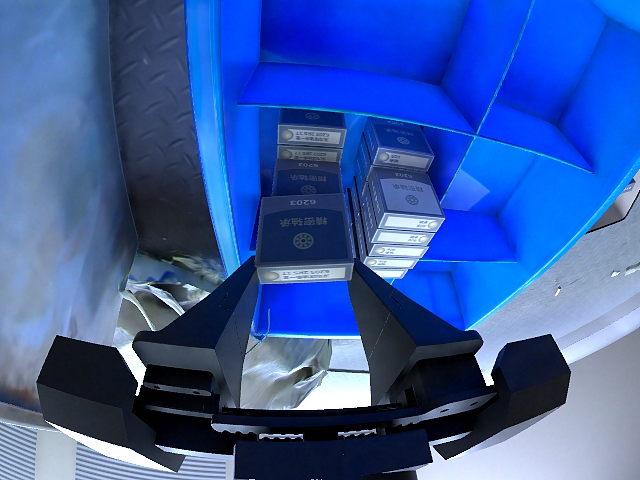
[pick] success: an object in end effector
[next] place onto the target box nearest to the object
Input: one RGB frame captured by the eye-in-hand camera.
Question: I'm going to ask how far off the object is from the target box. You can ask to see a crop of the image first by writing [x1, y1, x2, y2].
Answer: [210, 120, 420, 330]
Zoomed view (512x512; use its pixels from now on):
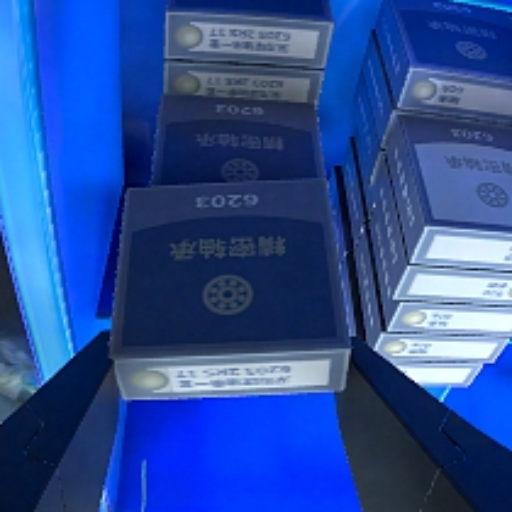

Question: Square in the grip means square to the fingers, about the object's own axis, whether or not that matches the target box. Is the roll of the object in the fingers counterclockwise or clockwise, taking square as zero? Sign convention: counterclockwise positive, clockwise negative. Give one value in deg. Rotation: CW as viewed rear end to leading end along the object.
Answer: +7

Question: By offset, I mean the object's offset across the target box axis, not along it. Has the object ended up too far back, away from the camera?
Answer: No

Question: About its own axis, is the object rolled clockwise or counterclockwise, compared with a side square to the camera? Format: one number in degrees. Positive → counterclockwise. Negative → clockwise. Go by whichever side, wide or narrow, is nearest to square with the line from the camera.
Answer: +3

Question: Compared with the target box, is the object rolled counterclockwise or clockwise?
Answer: Counterclockwise

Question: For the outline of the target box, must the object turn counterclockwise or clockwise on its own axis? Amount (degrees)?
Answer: 8° clockwise

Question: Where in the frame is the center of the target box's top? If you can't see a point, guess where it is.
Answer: (243, 80)

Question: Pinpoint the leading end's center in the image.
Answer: (228, 206)

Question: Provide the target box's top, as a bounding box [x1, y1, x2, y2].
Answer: [163, 61, 324, 103]

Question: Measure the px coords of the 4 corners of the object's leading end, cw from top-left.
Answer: (125, 186), (327, 177), (324, 226), (136, 235)

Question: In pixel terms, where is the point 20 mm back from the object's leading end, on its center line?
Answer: (229, 273)

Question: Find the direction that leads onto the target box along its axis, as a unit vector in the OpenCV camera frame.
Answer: [-0.04, -0.80, 0.60]

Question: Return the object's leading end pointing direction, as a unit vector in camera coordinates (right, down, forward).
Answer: [-0.05, -0.79, 0.61]

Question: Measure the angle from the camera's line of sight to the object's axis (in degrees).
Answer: 45

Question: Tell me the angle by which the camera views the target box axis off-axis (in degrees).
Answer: 36

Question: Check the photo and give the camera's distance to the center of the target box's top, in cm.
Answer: 20.7 cm

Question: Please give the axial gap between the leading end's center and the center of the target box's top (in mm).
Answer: 51.5

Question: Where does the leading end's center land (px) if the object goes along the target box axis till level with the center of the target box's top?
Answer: (228, 75)

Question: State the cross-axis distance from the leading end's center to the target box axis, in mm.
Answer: 4.8

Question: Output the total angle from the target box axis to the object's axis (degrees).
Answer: 1
